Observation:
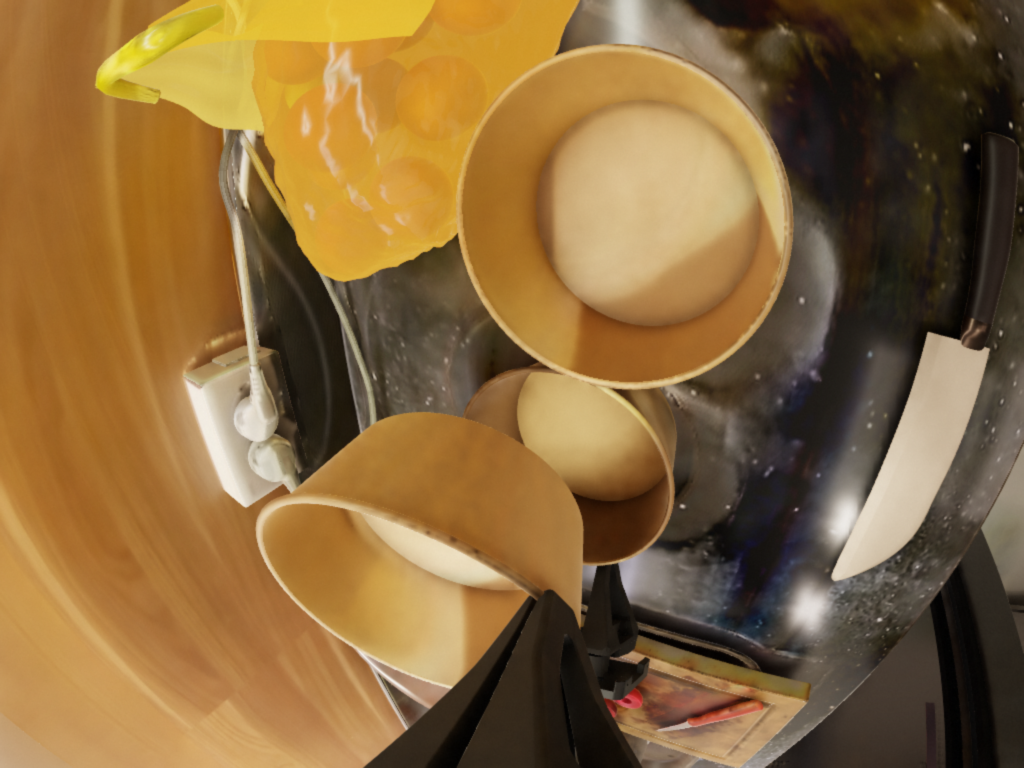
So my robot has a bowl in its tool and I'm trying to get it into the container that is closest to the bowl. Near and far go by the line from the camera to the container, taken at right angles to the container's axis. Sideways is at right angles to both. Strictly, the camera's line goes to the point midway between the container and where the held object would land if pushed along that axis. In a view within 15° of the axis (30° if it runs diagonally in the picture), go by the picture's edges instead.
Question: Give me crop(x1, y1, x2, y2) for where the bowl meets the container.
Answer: crop(140, 140, 740, 740)
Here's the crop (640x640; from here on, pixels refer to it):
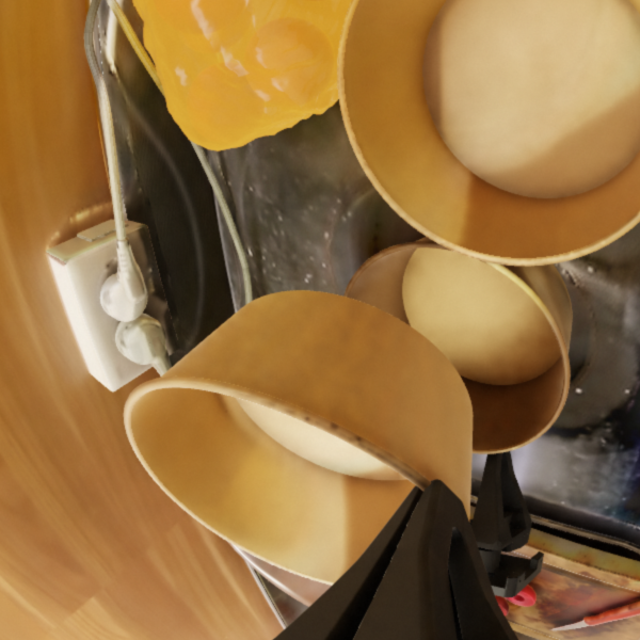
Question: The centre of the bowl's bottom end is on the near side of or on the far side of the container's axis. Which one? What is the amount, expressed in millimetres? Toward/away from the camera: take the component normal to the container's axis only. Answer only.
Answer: Near side, 6 mm
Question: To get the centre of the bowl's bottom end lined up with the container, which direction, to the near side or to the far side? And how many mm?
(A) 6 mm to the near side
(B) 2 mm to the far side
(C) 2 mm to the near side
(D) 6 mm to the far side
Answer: D
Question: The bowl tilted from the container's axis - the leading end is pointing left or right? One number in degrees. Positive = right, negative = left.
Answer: -15
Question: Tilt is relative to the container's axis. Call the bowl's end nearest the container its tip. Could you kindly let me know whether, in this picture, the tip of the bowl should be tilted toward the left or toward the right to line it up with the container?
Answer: The tip should be tilted toward the right.
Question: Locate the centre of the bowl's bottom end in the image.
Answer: (339, 399)
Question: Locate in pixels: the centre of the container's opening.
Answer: (443, 361)
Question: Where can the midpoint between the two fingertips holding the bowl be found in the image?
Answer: (438, 492)
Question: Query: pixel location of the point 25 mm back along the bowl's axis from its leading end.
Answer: (319, 442)
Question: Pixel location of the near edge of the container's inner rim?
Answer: (515, 283)
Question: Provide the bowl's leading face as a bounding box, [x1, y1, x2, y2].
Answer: [223, 290, 473, 475]
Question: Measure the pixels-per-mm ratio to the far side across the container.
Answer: 1.3
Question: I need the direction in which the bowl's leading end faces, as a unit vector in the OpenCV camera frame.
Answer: [0.26, -0.51, 0.82]
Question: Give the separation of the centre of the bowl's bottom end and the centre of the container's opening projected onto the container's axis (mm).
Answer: 70 mm
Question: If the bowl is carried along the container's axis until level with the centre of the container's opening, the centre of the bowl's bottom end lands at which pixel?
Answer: (412, 324)
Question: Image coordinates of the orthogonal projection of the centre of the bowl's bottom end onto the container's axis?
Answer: (379, 443)
